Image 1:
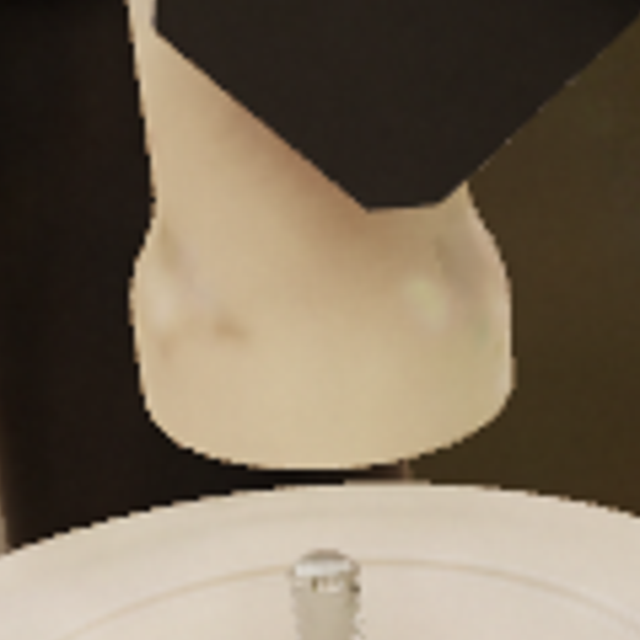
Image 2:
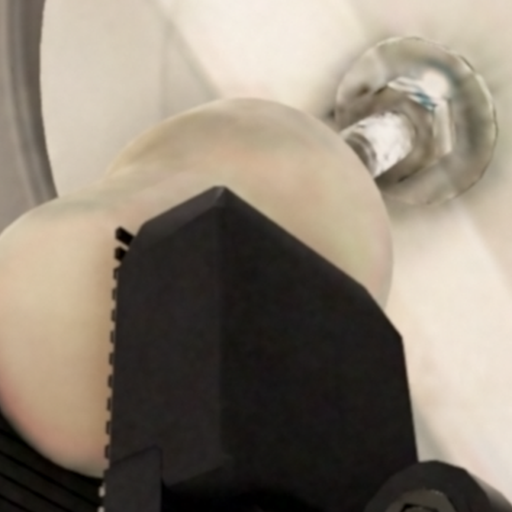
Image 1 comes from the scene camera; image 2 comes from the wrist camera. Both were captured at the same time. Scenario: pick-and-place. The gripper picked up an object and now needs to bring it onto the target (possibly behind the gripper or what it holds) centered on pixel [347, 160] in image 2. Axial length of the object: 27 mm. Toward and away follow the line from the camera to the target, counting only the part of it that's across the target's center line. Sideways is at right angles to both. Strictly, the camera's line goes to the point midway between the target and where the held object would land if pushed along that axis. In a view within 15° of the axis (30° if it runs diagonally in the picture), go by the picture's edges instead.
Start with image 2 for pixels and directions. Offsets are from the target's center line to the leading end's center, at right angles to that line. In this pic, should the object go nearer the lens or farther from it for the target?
Nearer
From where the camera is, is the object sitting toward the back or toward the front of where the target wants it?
back
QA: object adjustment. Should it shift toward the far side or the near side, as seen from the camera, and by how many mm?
Near side, 2.8 mm
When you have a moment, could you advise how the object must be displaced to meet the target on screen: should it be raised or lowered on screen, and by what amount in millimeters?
Raised, 1.6 mm
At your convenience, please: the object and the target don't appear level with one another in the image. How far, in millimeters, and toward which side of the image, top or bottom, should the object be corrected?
Toward the top, 1.6 mm
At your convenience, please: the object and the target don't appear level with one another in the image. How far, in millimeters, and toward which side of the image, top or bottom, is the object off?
Toward the bottom, 1.6 mm
